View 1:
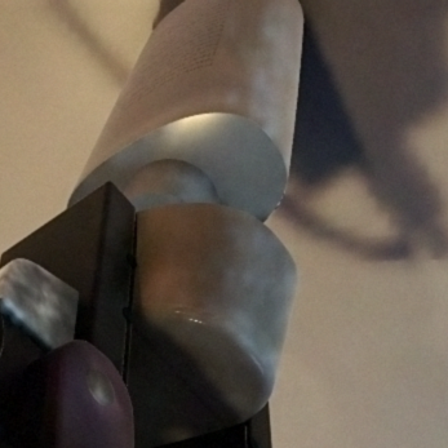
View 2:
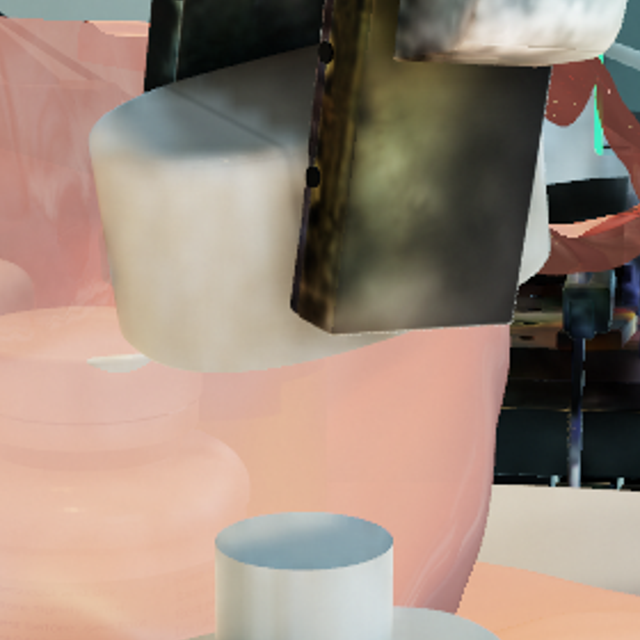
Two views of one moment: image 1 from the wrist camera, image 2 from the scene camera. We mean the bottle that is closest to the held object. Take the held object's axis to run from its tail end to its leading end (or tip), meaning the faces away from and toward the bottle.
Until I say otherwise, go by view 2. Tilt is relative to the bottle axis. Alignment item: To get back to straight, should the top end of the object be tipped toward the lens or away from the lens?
The top end should be tipped 12° away from the lens.
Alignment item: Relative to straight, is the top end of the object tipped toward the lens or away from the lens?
The top end is tipped 12° toward the lens.
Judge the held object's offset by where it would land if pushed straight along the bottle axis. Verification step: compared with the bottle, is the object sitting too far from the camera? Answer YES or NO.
YES
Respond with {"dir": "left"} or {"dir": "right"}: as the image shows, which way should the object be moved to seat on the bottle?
{"dir": "left"}
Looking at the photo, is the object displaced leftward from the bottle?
No
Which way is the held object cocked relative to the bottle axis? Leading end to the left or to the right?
right
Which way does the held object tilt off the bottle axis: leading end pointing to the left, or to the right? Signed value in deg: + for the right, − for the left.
7
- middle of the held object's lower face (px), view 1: (155, 288)
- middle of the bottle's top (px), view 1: (159, 238)
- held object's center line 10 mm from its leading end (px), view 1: (138, 336)
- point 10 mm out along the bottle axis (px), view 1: (151, 268)
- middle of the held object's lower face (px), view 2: (342, 285)
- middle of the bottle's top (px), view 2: (304, 539)
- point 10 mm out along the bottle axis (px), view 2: (305, 445)
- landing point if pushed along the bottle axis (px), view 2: (339, 521)
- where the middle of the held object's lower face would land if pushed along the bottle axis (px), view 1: (177, 209)
